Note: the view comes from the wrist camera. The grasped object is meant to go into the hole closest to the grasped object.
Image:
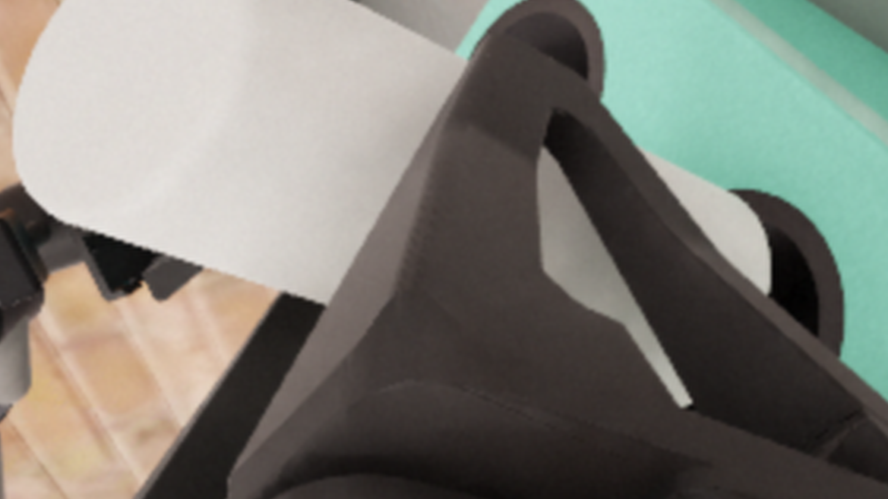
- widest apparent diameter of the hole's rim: 225 px
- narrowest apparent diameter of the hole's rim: 183 px
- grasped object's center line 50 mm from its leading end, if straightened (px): (428, 226)
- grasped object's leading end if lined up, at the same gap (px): (685, 314)
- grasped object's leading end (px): (687, 299)
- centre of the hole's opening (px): (720, 323)
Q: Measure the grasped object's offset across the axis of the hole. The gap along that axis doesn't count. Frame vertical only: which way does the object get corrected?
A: Toward the bottom
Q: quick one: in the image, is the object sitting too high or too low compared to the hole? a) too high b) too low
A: a
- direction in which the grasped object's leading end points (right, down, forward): [0.76, 0.33, 0.57]
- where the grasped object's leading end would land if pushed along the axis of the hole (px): (722, 308)
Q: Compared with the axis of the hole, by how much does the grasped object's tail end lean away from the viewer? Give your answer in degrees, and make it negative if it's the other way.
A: +11
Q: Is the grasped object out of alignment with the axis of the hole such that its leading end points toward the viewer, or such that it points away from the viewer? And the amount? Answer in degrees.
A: toward, 11°
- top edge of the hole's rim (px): (748, 215)
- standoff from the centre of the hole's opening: 9.0 mm
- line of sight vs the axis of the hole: 36°
